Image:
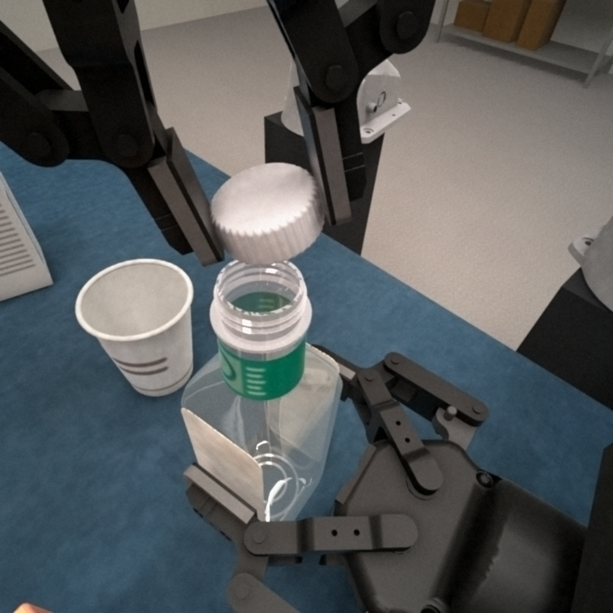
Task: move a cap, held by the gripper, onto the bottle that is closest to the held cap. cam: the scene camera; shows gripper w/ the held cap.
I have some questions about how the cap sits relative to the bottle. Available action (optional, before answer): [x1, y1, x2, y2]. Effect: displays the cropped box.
[180, 180, 360, 360]
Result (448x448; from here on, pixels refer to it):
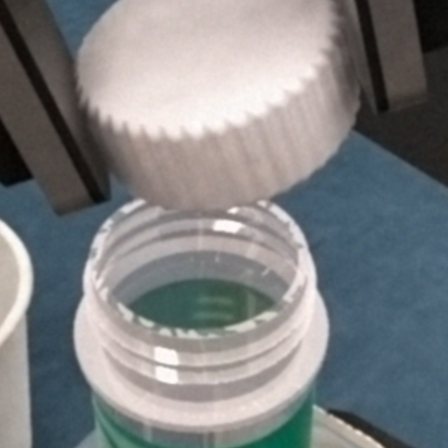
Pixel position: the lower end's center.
[230, 116]
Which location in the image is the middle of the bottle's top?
[200, 255]
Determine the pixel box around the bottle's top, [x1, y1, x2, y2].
[90, 184, 308, 337]
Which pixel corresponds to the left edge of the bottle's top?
[88, 257]
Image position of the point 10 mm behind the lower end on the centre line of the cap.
[210, 60]
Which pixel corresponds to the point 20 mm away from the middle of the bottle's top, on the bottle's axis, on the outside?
[195, 141]
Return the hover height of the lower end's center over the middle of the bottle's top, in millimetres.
13.1
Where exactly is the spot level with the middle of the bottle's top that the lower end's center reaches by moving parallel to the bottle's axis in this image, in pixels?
[231, 188]
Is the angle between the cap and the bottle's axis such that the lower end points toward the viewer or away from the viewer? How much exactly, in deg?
4° away
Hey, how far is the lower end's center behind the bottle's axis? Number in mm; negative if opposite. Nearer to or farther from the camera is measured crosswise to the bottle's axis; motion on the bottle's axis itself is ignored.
14.1
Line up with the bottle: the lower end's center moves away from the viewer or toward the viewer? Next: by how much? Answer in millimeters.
14.1 mm toward
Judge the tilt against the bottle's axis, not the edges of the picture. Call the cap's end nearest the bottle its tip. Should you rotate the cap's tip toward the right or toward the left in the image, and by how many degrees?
Toward the left, 15°
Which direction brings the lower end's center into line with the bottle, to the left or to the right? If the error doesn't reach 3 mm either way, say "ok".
Left
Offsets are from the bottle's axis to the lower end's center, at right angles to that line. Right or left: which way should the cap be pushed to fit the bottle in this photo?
It should be pushed to the left.
